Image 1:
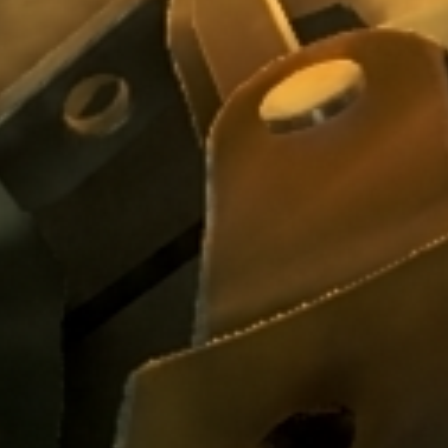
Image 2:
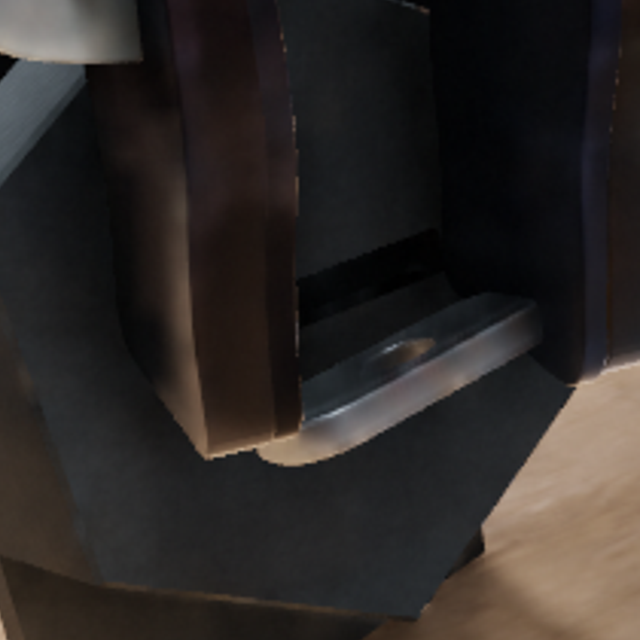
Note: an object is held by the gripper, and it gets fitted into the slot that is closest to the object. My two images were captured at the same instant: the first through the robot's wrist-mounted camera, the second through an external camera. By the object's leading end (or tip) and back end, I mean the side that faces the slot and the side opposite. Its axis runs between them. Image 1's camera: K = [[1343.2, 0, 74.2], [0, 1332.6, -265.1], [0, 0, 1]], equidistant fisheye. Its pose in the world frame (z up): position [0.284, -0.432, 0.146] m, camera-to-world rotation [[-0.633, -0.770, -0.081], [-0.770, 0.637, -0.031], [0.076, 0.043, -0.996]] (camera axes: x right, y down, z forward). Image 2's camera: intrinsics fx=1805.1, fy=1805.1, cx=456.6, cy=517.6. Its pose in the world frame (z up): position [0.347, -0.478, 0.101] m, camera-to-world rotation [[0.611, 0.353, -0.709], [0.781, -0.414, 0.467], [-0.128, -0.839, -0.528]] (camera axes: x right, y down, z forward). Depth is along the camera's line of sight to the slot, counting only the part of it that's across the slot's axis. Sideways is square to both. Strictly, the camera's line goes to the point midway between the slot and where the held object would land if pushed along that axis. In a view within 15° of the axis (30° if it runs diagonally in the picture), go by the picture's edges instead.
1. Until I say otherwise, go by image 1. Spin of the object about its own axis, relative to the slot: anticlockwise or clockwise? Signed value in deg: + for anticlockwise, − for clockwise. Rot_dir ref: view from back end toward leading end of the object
4.8
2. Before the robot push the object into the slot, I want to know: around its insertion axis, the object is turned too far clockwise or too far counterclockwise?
Too far counterclockwise
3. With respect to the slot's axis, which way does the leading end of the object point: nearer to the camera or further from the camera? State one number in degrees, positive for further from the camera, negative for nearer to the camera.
-1.5
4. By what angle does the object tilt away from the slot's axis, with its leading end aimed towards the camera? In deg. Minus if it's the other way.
1.5
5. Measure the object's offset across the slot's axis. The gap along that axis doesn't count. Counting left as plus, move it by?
4 mm
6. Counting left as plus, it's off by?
-4 mm
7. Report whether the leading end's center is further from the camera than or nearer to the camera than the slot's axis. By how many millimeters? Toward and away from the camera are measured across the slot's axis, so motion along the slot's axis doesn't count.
Further, 4 mm
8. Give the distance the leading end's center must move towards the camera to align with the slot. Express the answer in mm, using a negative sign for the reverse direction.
4
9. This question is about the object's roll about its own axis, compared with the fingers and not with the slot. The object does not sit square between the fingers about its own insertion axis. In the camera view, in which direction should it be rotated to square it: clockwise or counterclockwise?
Clockwise
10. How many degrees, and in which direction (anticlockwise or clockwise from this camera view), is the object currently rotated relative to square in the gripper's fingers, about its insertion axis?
13.3°, anticlockwise
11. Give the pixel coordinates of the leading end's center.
[128, 133]
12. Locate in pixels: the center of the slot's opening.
[180, 250]
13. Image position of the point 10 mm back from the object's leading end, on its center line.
[55, 58]
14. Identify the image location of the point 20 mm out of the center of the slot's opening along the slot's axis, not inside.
[36, 112]
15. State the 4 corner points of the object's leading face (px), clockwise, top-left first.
[24, 206], [221, 41], [235, 56], [33, 225]
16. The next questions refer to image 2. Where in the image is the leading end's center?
[367, 369]
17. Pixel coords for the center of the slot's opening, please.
[317, 296]
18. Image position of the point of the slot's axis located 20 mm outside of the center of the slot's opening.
[460, 294]
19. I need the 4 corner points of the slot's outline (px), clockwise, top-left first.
[173, 327], [436, 226], [449, 269], [189, 373]
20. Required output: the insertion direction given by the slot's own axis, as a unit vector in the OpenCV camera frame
[-0.55, -0.09, 0.83]
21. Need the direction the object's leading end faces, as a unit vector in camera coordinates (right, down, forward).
[-0.56, -0.12, 0.82]
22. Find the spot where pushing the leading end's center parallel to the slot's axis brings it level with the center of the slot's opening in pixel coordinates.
[302, 366]
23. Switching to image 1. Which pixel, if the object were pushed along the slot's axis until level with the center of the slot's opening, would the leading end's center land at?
[193, 198]
